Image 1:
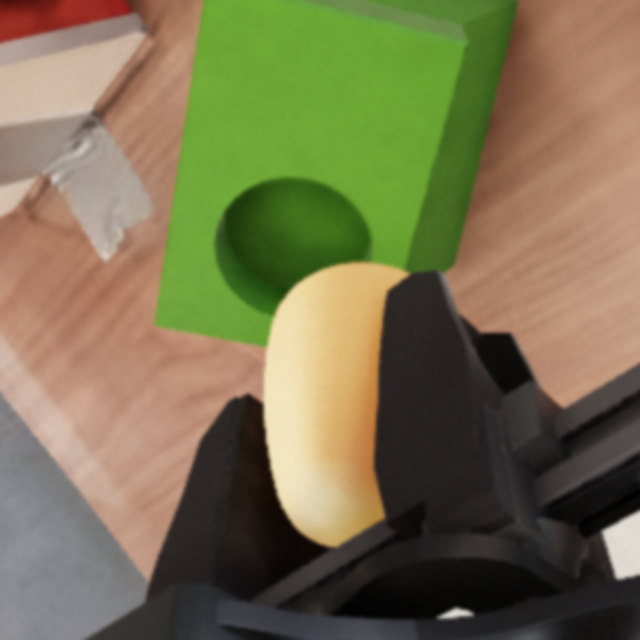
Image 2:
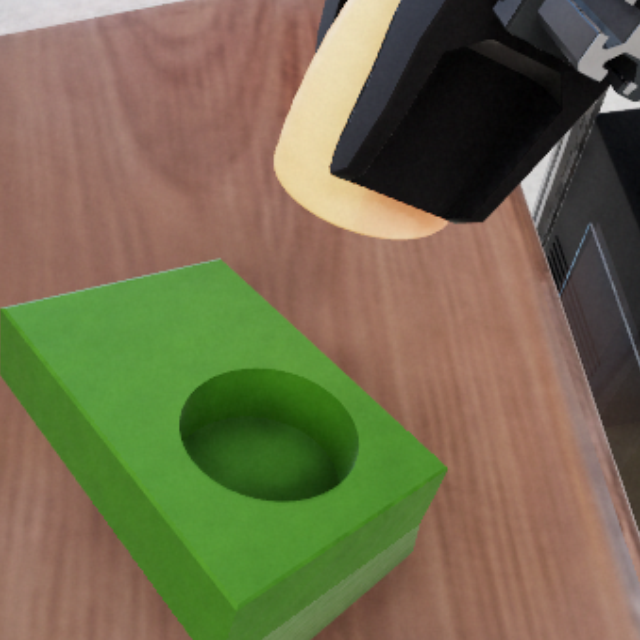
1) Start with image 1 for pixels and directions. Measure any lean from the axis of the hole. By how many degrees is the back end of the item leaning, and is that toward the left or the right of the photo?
5°, toward the left.
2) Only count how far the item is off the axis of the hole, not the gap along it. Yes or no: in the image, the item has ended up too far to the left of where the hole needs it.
No
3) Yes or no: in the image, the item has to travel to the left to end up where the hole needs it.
Yes
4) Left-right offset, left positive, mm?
-16.7 mm
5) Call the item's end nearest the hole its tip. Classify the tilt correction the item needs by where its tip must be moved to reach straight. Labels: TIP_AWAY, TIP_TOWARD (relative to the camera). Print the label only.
TIP_AWAY
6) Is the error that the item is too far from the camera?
No
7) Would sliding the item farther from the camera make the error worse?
No
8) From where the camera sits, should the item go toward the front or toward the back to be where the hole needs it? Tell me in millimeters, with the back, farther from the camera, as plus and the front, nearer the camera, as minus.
+6.6 mm
